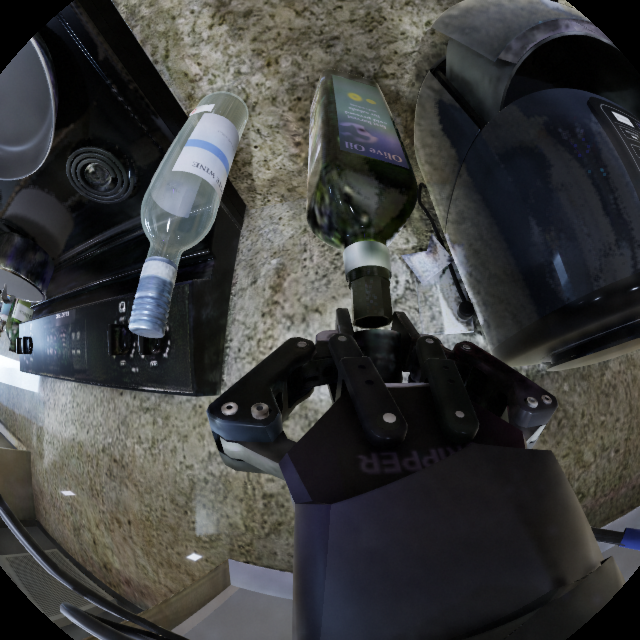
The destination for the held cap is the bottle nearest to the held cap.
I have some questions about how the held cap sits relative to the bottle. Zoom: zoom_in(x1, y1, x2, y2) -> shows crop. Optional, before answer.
zoom_in(320, 280, 420, 380)
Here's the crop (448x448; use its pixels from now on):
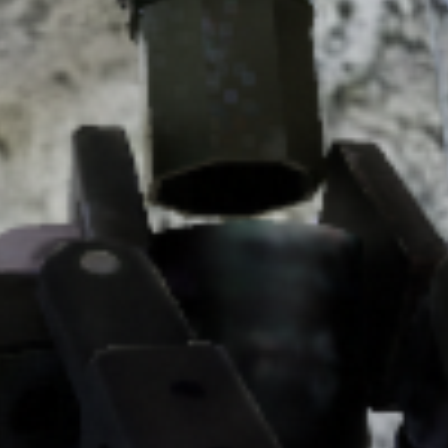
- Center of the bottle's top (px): (235, 190)
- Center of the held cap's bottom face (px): (243, 251)
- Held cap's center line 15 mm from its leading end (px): (246, 367)
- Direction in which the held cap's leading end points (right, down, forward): [0.02, -0.95, 0.30]
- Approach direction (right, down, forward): [0.00, -0.94, 0.35]
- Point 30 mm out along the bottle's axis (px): (247, 407)
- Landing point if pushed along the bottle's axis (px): (238, 170)
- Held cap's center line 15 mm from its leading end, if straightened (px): (250, 366)
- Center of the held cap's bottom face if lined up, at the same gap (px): (240, 268)

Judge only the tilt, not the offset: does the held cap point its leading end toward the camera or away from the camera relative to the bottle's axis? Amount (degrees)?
Toward, 3 degrees

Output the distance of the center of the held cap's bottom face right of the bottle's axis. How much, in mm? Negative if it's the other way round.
0.6

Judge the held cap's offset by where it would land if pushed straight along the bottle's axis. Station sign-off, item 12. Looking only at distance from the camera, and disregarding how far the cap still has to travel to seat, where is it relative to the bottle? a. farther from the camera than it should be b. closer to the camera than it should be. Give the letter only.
b
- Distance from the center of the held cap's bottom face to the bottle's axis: 7.6 mm
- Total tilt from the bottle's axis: 3 degrees
